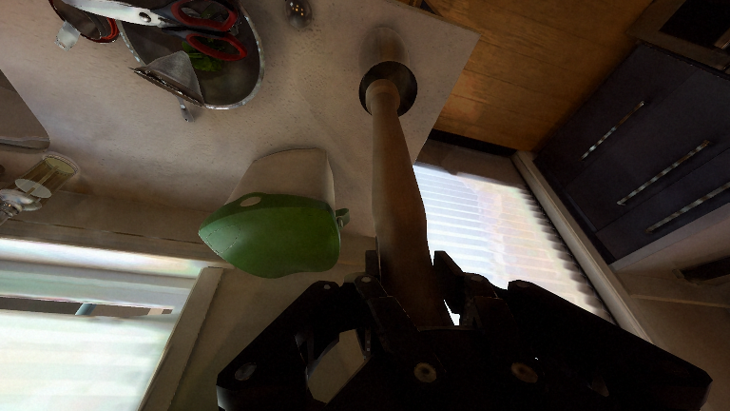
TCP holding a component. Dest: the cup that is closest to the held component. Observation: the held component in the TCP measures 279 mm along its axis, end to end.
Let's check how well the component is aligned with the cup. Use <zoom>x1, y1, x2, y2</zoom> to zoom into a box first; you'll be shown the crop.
<zoom>300, 0, 510, 210</zoom>
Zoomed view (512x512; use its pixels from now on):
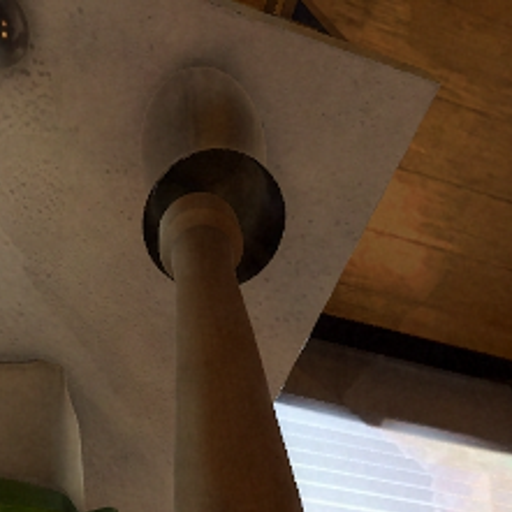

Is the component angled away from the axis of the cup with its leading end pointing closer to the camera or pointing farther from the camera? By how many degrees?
1 degree closer

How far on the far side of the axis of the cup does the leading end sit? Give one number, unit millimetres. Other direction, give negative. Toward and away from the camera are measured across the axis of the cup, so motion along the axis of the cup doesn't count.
-17.3

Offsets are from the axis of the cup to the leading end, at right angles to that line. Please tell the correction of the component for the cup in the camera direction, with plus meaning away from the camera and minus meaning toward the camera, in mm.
+17.3 mm
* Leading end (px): (198, 231)
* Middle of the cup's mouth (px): (214, 225)
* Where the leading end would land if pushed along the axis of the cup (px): (194, 197)
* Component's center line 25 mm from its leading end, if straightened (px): (201, 255)
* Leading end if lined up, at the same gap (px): (220, 260)
